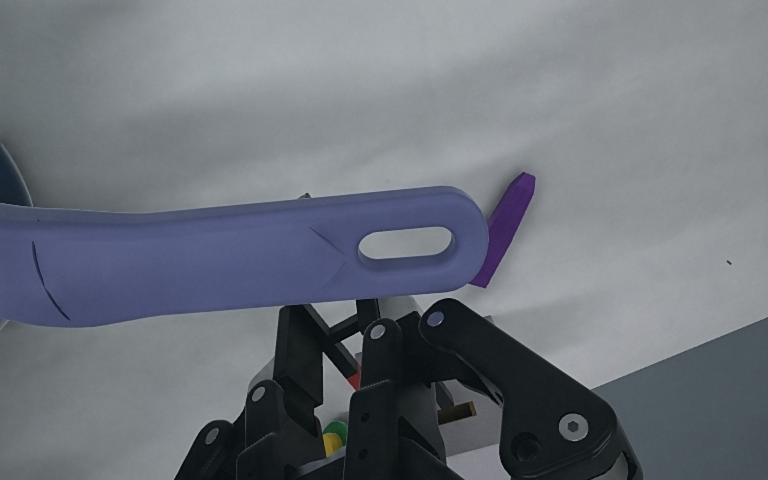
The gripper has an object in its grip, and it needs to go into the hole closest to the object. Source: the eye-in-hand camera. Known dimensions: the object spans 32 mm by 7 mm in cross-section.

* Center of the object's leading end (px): (422,414)
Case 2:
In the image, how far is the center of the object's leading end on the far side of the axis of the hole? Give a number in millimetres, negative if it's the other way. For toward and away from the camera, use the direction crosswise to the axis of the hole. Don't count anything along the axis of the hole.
-3
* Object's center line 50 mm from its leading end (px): (364,339)
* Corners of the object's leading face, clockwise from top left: (391,423), (451,394), (454,406), (392,435)
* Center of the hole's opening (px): (437,418)
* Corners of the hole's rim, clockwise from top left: (402,420), (468,402), (472,415), (404,434)
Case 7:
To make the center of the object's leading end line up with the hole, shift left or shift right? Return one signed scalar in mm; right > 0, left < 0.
6
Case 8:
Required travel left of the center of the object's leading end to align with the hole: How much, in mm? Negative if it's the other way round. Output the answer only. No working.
-6
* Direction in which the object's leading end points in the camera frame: [0.51, 0.77, 0.38]
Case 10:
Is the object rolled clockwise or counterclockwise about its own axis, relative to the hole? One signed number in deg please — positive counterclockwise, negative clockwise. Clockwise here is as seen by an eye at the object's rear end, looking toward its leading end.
-1
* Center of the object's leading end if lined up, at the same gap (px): (432,404)
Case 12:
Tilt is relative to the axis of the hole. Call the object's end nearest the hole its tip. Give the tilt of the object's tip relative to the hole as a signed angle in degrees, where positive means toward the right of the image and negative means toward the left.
+14°
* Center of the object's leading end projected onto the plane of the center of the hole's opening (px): (427,428)
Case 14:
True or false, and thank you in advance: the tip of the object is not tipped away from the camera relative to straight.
True
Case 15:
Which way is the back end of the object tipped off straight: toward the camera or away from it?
The back end is tipped away from the camera.
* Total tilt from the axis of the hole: 14°
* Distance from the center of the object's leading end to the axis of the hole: 7 mm
